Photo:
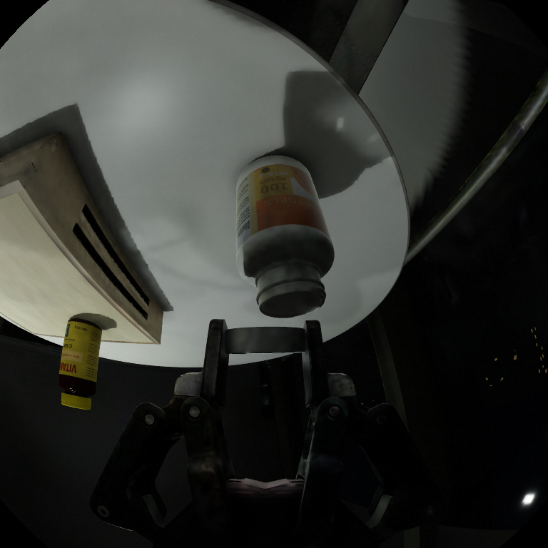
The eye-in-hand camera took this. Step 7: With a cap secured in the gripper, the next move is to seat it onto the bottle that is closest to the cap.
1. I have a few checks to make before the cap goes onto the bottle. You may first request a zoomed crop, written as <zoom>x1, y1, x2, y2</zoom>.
<zoom>140, 210, 360, 430</zoom>
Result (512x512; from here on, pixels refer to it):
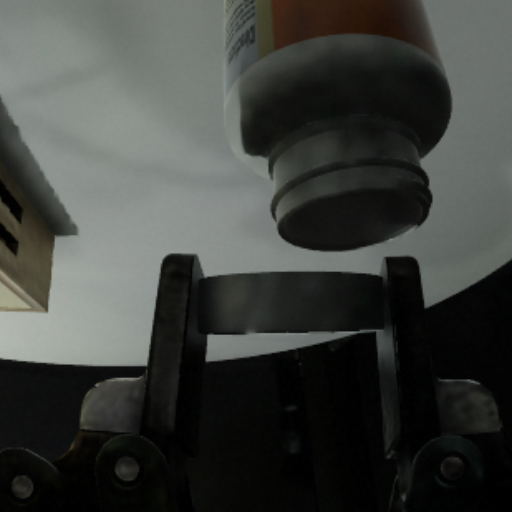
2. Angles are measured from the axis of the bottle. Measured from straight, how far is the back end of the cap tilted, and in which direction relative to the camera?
12°, away from the camera
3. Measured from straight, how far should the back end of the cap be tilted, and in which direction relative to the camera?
12°, toward the camera
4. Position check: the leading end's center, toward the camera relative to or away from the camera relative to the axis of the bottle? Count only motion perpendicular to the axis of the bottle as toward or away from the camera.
toward
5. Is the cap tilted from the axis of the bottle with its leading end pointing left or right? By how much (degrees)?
right, 5°
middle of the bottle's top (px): x=353, y=224
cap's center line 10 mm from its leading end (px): x=291, y=328
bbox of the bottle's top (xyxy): [276, 188, 430, 252]
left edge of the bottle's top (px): x=276, y=232
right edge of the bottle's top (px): x=429, y=214
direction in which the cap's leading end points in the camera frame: [-0.02, -0.94, 0.33]
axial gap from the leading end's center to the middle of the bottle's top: 12.6 mm
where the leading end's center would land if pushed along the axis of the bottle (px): x=286, y=229
